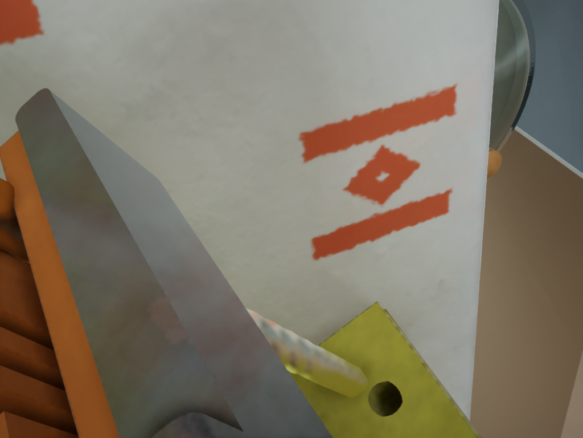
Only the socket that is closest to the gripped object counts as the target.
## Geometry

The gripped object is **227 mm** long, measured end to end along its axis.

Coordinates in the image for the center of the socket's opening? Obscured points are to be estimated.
(385, 398)

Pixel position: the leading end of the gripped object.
(354, 382)

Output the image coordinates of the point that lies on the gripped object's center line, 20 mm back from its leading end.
(318, 365)

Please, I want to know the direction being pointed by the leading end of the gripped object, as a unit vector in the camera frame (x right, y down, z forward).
[0.39, 0.35, 0.85]

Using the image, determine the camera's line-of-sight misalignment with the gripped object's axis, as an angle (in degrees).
20°

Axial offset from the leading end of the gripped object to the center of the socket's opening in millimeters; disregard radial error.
Hard to tell from nearly end-on: probably 11 to 28 mm. A look from the side would help.

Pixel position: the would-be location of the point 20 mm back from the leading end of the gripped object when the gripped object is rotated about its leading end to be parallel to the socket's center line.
(328, 366)

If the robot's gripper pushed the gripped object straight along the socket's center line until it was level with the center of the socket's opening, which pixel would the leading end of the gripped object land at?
(375, 394)

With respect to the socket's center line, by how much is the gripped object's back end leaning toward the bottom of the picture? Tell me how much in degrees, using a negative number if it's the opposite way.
-1

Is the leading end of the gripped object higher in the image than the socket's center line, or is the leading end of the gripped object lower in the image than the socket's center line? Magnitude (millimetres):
higher, 1.0 mm

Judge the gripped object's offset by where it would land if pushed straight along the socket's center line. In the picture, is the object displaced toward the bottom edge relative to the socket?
No

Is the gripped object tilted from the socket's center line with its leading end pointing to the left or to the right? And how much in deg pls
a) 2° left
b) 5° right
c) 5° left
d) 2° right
b
